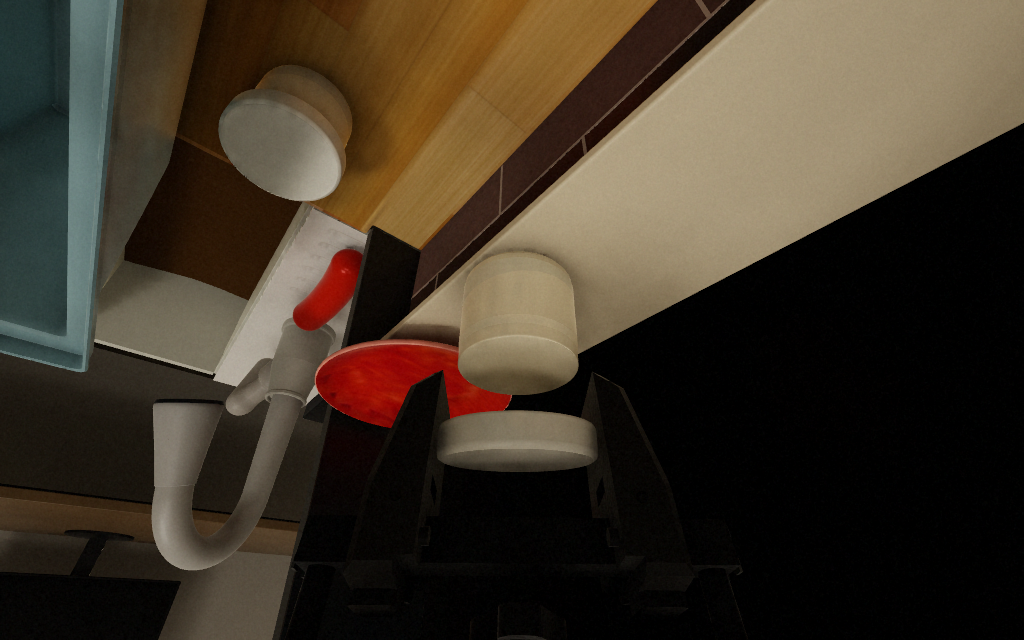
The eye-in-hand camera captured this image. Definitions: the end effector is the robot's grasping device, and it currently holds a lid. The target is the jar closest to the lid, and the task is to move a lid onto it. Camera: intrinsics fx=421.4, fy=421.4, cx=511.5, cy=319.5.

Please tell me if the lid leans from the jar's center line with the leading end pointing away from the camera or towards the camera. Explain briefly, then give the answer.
Leading end at (517, 430)
10 mm back along its center line: (517, 466)
If it were straight, that would be at (516, 465)
The difference has a component of 1.6 px away from the camera
At about 1.08 px/mm, that's 1.6 / 1.08 = 1.5 mm
Its tail end leans asin(1.5 / 10) = 9° that way, so its leading end points towards the camera
Answer: Towards
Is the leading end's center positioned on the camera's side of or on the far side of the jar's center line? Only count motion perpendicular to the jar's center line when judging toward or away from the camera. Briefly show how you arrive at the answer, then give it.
Leading end at (517, 430), jar at (518, 369)
Gap along the axis ≈ 21.7 mm
Pushed straight on, it lands at (517, 364)
Its miss has a component of 4.7 px towards the camera
Scale that way ≈ 1.52 px/mm
Offset = 4.7 / 1.52 = 3.1 mm
Answer: Camera's side
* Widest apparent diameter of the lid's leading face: 157 px
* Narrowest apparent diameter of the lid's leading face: 35 px
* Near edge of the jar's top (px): (518, 335)
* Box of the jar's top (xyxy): [458, 336, 578, 395]
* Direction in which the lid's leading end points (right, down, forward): [0.01, -0.89, 0.45]
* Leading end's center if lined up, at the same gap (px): (517, 434)
